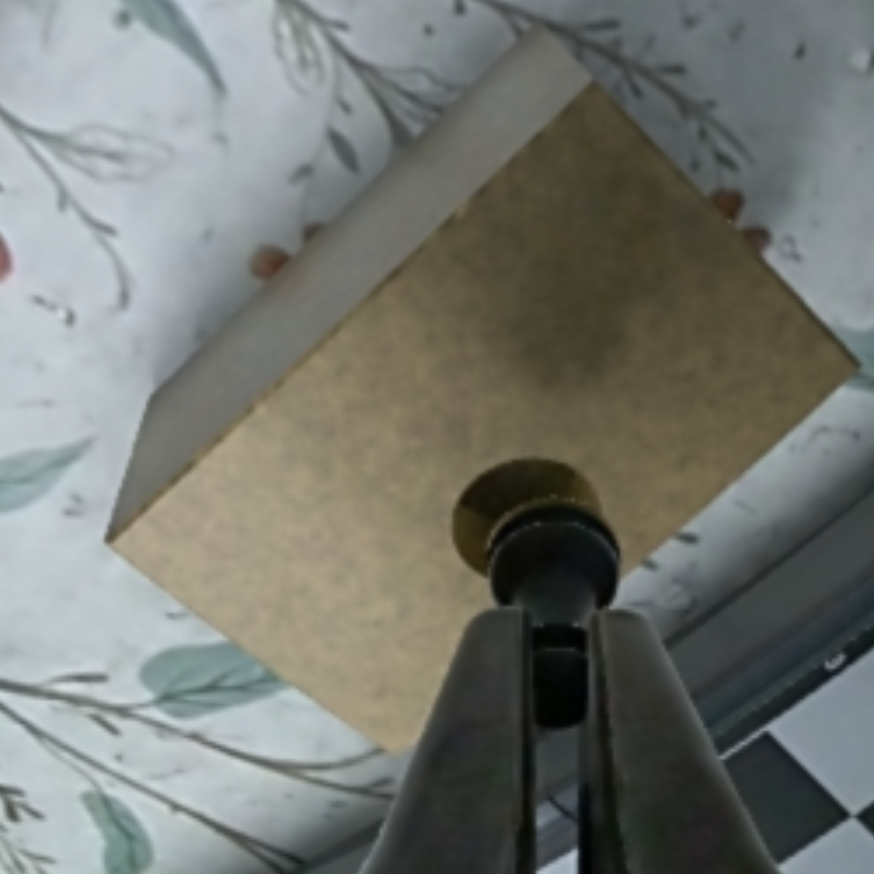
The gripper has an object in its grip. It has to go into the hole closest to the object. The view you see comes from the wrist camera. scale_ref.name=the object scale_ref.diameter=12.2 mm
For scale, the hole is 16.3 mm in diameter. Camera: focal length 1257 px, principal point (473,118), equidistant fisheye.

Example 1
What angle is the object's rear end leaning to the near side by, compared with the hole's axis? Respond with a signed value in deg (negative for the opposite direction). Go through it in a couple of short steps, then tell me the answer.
Leading end at (553,551)
20 mm back along its center line: (557,684)
If it were straight, that would be at (591,685)
The difference has a component of 8.4 px to the near side
At about 9.43 px/mm, that's 8.4 / 9.43 = 0.9 mm
Its rear end leans asin(0.9 / 20) = 3° that way, so its leading end points to the far side
So: +3
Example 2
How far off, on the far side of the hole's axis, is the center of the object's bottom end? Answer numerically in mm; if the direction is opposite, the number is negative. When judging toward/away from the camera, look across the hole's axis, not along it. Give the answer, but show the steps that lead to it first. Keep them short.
Leading end at (553,551), hole at (526,523)
Gap along the axis ≈ 17.9 mm
Pushed straight in, it lands at (527,459)
Its miss has a component of 61.5 px to the near side
Scale that way ≈ 7.96 px/mm
Offset = 61.5 / 7.96 = 7.7 mm
So: -7.7
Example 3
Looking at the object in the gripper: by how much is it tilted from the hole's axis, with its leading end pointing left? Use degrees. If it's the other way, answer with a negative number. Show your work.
Leading end at (553,551)
20 mm back along its center line: (557,684)
If it were straight, that would be at (591,685)
The difference has a component of 33.4 px left
At about 12.81 px/mm, that's 33.4 / 12.81 = 2.6 mm
Its rear end leans asin(2.6 / 20) = 7° that way, so its leading end points right
So: -7
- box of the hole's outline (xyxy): [451, 458, 601, 584]
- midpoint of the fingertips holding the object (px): (556,655)
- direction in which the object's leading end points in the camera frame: [0.04, -0.22, 0.98]
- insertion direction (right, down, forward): [-0.10, -0.23, 0.97]
